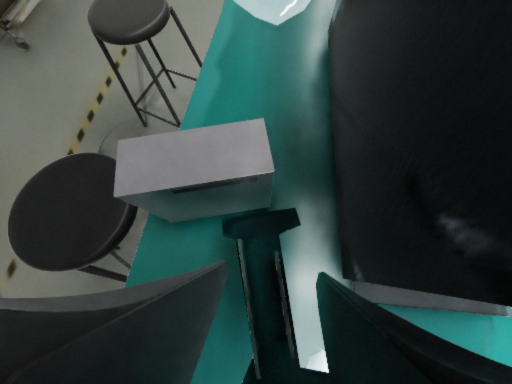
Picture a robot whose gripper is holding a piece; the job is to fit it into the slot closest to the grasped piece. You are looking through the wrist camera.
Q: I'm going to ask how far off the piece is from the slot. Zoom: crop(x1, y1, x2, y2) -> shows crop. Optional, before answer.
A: crop(80, 74, 390, 384)
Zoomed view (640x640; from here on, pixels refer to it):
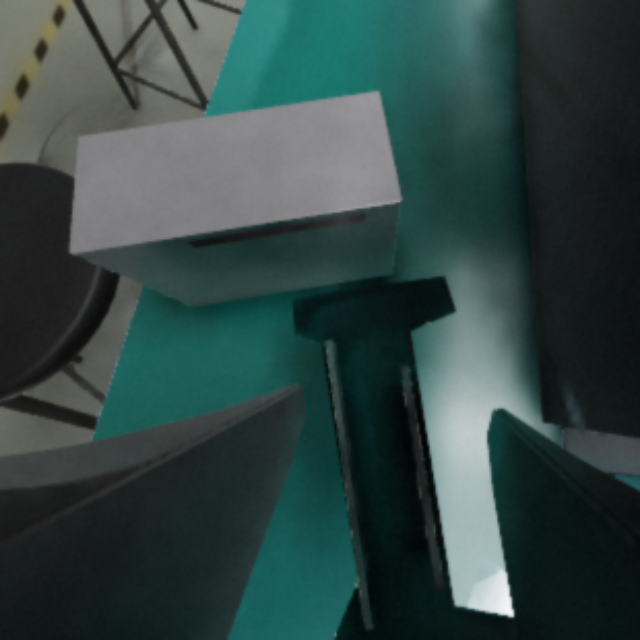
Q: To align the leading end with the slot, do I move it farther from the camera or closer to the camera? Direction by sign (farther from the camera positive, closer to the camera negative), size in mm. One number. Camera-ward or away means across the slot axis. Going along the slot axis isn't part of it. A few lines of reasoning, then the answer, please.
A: Leading end at [367, 285], slot at [278, 230]
Gap along the axis ≈ 17.7 mm
Pushed straight in, it lands at [359, 232]
Its miss has a component of 12.4 px farther from the camera
Scale that way ≈ 1.2 px/mm
Offset = 12.4 / 1.2 = 10.3 mm
Final answer: -10.3
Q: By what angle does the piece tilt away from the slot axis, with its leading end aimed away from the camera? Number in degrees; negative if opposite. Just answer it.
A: 6
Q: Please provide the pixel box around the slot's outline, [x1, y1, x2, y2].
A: [186, 213, 365, 248]
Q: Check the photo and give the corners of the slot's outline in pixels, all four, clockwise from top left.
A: [186, 241], [365, 213], [365, 220], [194, 248]
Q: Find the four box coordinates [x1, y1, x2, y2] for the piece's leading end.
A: [292, 271, 443, 299]
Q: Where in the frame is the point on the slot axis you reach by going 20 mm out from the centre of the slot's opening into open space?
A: [284, 297]
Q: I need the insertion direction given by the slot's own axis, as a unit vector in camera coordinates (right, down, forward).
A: [-0.16, -0.93, 0.33]
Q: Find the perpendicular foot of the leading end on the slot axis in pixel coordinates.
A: [284, 289]
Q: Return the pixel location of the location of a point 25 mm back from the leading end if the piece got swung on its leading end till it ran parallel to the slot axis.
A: [381, 369]
